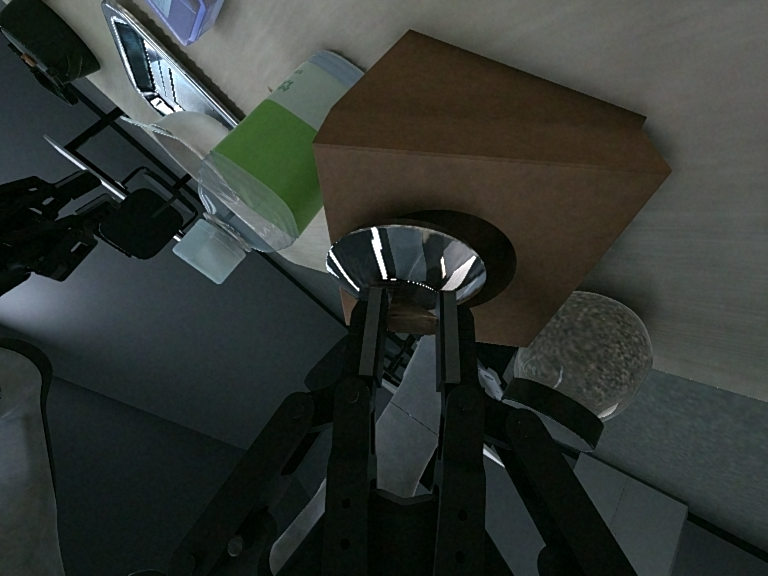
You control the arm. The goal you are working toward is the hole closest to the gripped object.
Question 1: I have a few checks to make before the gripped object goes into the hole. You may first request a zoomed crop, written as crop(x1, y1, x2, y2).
crop(160, 30, 530, 400)
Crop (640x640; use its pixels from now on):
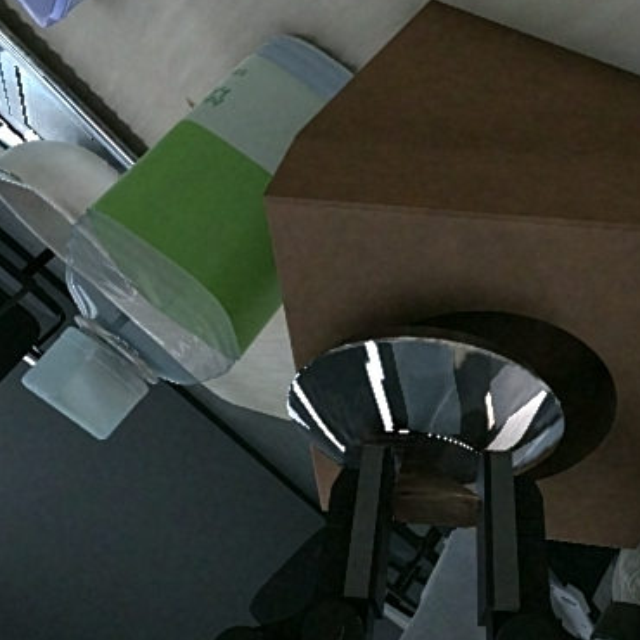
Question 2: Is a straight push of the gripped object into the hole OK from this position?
Not yet. Swing the gripped object's tail end 9° toward the camera, pivoting on its leading end. Move the gripped object 16.3 mm right and 9.1 mm away from the camera. Then guide it straight in.
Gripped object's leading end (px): [424, 406]
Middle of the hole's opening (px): [477, 415]
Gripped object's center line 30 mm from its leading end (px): [413, 498]
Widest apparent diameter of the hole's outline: 267 px
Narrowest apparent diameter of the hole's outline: 176 px
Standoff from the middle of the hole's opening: 6.1 mm
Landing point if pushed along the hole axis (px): [426, 391]
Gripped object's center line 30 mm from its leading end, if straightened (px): [412, 490]
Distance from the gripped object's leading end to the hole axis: 18.7 mm
